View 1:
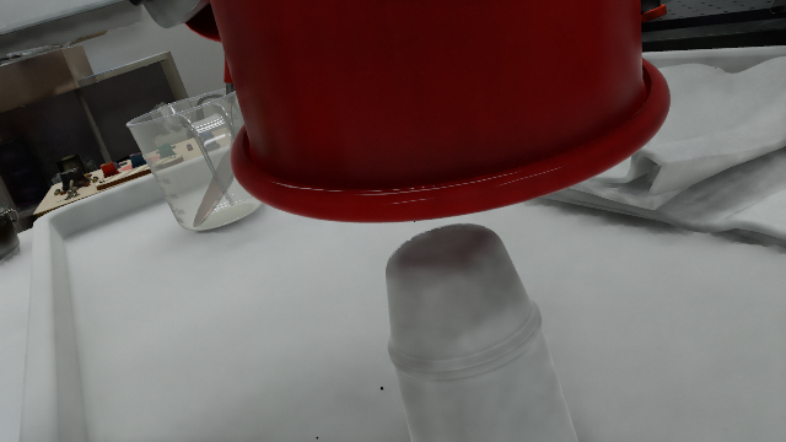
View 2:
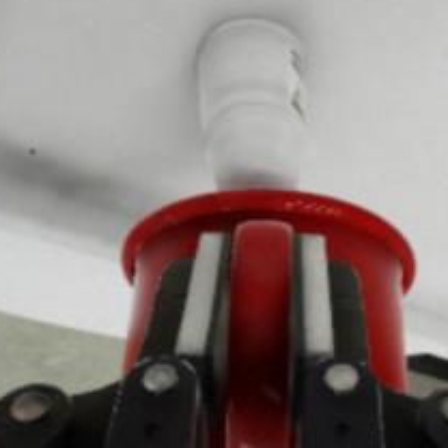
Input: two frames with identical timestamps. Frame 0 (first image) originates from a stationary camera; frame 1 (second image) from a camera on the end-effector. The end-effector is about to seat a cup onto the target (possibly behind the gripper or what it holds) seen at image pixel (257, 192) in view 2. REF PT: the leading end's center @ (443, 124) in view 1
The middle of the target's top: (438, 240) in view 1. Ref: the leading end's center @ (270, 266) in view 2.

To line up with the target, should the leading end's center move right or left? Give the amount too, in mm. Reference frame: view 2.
left, 3 mm
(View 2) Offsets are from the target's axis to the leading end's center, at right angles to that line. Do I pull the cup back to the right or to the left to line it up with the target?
left
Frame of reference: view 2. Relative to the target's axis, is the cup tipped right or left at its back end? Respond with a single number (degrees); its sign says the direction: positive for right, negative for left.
-4
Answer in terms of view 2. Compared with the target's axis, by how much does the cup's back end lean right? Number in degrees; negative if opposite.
-4
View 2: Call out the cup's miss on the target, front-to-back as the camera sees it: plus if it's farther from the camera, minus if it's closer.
+7 mm
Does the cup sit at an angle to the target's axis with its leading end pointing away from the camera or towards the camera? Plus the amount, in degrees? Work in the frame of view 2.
towards, 10°
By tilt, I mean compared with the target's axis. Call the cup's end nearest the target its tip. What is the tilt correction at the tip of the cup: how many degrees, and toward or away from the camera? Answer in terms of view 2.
10° away from the camera
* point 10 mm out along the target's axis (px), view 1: (427, 200)
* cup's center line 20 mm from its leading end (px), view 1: (429, 32)
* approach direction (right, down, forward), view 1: [0.27, 0.91, 0.32]
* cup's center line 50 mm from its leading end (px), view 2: (264, 421)
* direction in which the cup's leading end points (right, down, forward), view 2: [0.00, -0.87, 0.49]
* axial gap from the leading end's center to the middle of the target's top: 26 mm
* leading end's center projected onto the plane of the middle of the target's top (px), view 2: (267, 206)
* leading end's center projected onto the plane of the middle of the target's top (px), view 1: (472, 233)
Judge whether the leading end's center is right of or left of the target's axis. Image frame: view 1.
right
